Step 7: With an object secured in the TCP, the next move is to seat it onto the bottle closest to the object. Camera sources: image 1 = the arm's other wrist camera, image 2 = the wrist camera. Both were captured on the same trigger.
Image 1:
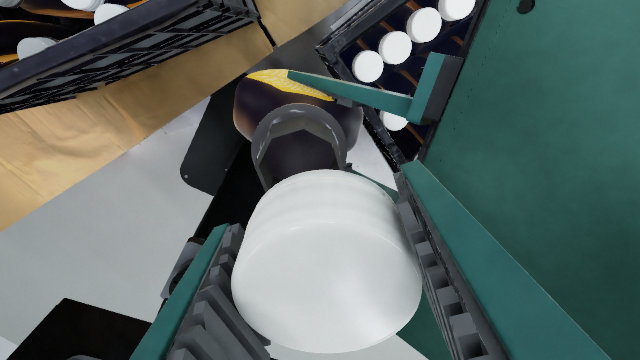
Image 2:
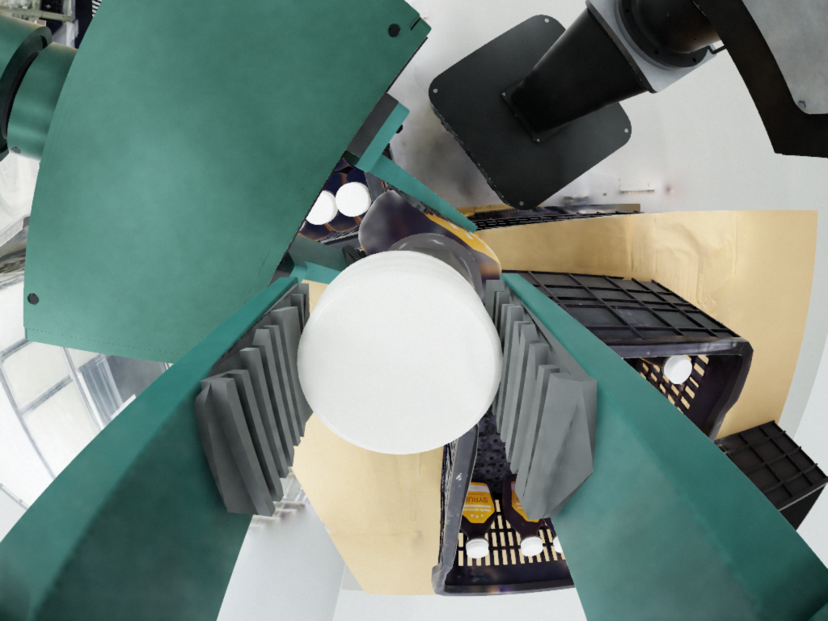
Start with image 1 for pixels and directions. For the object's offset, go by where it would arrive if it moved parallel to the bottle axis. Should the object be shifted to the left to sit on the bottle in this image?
Yes
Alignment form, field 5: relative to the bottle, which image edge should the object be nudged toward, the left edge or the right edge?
Left edge
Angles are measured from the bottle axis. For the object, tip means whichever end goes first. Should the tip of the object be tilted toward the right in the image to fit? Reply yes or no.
no
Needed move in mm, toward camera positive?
3.4 mm
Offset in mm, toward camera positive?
-3.4 mm
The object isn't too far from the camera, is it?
Yes, it is.
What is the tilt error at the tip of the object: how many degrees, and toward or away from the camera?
2.6° toward the camera
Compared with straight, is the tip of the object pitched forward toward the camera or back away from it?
The tip is pitched forward toward the camera.
